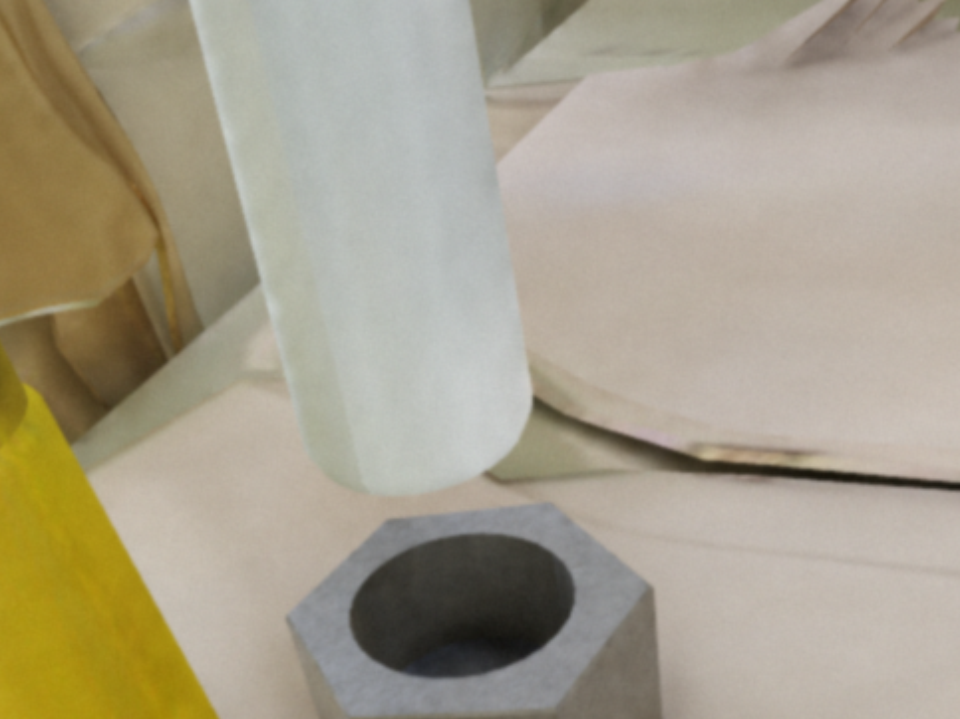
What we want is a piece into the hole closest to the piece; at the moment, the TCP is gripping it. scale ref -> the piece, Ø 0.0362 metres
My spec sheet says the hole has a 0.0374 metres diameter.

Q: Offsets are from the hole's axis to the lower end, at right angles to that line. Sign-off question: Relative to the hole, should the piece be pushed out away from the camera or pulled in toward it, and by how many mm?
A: In toward the camera, 9 mm

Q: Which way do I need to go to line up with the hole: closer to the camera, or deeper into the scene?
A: Closer to the camera.

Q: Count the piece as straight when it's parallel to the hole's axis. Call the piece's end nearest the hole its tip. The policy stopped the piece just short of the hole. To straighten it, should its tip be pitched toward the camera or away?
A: Its tip should be pitched toward the camera.

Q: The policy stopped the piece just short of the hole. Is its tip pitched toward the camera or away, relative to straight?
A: Its tip is pitched away from the camera.

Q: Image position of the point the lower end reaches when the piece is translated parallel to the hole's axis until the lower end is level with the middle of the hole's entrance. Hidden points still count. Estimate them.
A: x=446, y=569

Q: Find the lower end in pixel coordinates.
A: x=418, y=431

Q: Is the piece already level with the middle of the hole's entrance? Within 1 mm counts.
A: no

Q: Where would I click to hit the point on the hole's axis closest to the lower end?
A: x=430, y=458

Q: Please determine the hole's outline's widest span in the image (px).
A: 227 px

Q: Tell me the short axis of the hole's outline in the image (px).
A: 141 px

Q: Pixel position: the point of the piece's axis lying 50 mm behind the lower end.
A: x=351, y=113

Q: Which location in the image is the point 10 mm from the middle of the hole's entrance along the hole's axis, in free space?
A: x=449, y=552

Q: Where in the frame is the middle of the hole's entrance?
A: x=459, y=600
